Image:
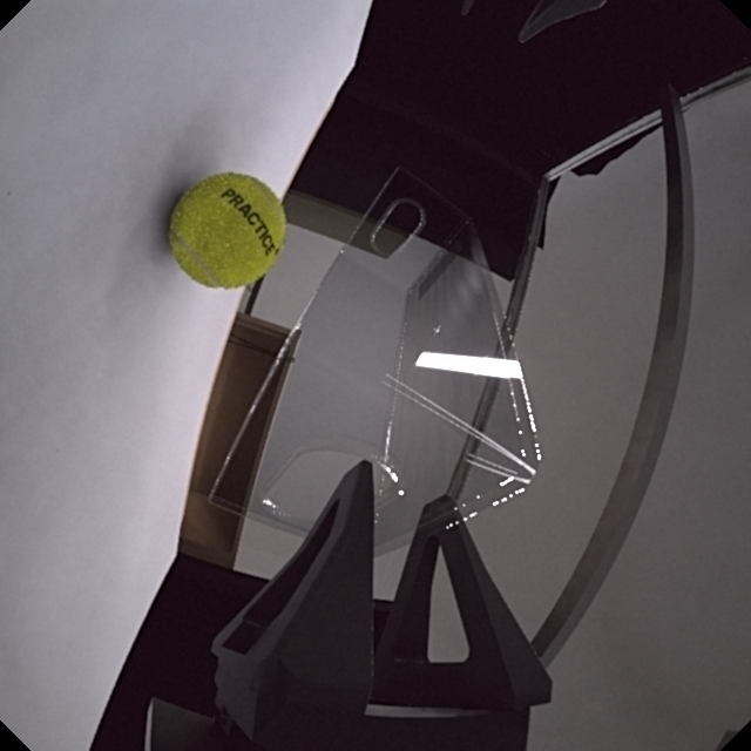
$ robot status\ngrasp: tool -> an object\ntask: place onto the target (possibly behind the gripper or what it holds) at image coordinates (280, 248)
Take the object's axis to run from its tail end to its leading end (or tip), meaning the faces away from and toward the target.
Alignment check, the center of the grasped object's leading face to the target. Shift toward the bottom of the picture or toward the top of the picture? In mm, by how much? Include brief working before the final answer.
Leading end at (332, 265), target at (280, 248)
Gap along the axis ≈ 30.9 mm
Pushed straight on, it lands at (279, 247)
Its miss has a component of 0.6 px toward the top of the picture
Scale that way ≈ 1.81 px/mm
Offset = 0.6 / 1.81 = 0.3 mm
Answer: down, 0.3 mm

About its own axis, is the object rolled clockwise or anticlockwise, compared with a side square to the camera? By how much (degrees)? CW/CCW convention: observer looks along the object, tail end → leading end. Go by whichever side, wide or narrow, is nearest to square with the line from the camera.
anticlockwise, 28°
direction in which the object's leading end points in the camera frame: [-0.84, -0.48, -0.26]
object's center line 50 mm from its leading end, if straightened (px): (414, 297)
